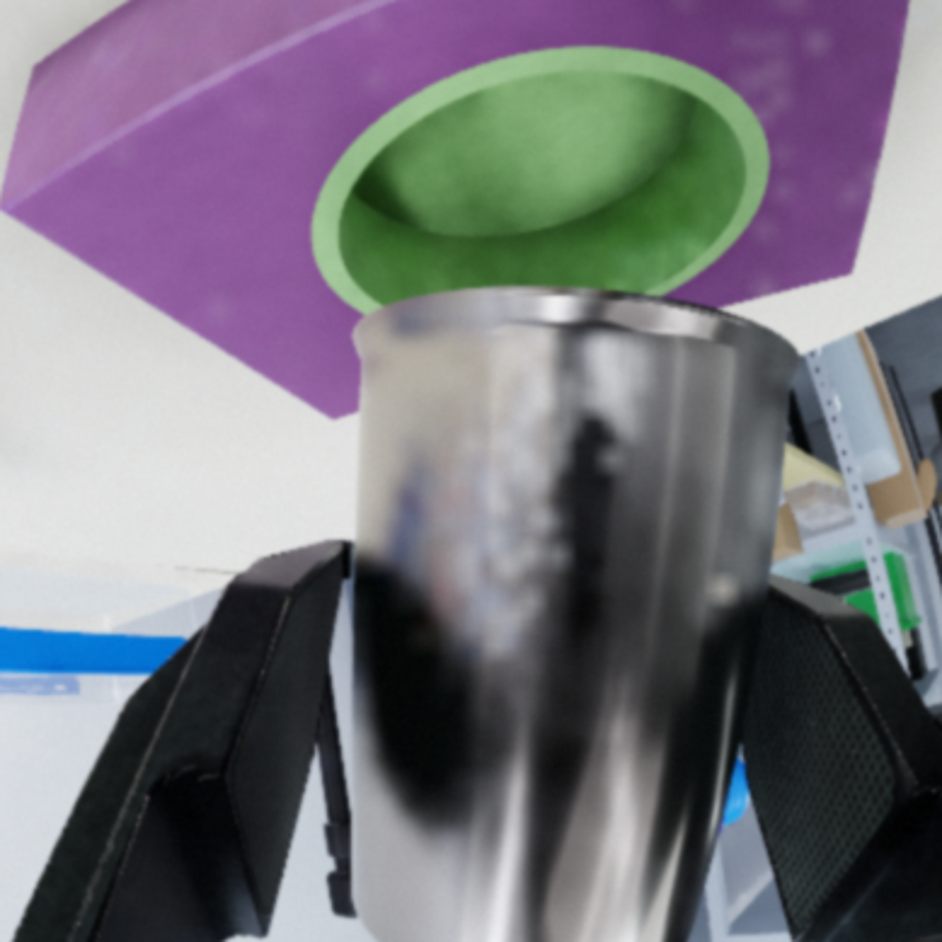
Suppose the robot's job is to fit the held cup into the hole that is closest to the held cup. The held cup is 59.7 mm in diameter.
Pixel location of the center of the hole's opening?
x=548, y=226
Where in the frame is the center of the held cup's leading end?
x=576, y=356
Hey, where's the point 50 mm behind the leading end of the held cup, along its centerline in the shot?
x=545, y=728
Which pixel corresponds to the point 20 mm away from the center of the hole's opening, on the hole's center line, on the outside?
x=580, y=344
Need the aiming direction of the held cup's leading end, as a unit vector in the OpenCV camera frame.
[0.08, -1.00, 0.05]
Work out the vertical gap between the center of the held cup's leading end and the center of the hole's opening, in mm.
21.1 mm
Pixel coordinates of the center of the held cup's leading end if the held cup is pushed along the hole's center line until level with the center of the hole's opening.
x=543, y=230
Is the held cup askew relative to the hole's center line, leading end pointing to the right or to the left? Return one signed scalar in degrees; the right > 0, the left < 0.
+17
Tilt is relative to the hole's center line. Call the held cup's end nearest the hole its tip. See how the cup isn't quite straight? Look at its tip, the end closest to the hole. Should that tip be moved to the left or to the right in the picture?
Left
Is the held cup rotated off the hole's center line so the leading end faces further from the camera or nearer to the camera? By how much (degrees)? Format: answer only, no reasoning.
Nearer, 11°
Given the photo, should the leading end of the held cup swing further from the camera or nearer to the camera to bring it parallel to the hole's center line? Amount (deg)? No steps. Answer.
Further, 11°
